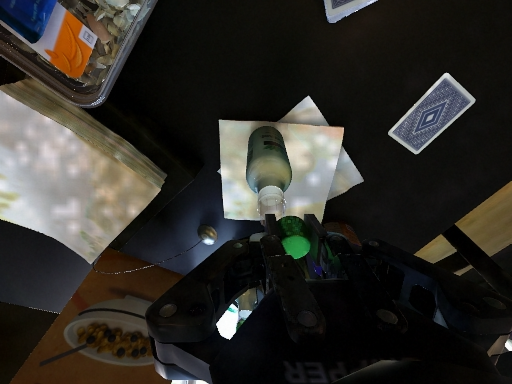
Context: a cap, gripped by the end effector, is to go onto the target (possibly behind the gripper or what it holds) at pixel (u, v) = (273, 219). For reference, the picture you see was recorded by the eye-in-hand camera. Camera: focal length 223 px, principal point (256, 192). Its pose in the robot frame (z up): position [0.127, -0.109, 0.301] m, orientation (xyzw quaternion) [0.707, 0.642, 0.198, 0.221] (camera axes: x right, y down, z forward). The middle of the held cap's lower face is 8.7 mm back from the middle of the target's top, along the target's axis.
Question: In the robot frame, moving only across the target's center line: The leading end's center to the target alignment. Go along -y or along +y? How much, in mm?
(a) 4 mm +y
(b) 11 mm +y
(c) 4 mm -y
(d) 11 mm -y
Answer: d
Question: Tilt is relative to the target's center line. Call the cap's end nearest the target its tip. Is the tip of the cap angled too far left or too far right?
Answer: Too far left
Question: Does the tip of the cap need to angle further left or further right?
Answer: Further right
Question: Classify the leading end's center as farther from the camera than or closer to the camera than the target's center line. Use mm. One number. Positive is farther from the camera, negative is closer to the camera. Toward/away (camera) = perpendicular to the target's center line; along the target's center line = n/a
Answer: 3
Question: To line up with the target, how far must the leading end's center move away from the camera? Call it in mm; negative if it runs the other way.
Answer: -3
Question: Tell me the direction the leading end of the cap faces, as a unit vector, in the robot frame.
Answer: [0.04, -0.07, -1.00]
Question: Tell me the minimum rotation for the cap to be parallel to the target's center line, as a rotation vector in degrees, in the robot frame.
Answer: [4, 2, 0]
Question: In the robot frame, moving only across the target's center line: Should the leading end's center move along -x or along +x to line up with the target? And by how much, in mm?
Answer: -x, 2 mm
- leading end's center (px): (288, 228)
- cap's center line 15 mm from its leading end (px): (292, 242)
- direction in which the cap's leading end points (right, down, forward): [-0.06, -0.53, 0.85]
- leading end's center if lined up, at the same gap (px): (273, 227)
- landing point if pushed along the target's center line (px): (287, 220)
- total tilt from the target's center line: 4°
